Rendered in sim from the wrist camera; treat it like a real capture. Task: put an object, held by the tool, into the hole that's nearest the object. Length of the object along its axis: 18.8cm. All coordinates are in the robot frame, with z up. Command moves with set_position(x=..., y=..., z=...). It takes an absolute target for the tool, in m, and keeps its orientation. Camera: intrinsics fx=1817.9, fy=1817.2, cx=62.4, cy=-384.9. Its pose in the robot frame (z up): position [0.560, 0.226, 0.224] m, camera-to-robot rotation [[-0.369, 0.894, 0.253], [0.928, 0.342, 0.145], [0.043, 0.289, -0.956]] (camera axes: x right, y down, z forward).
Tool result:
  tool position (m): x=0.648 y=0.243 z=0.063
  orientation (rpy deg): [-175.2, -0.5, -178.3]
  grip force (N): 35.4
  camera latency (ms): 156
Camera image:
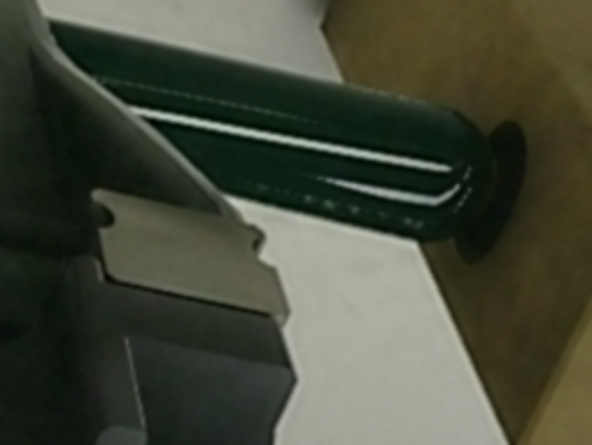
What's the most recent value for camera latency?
156 ms
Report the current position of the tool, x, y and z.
x=0.648 y=0.243 z=0.063
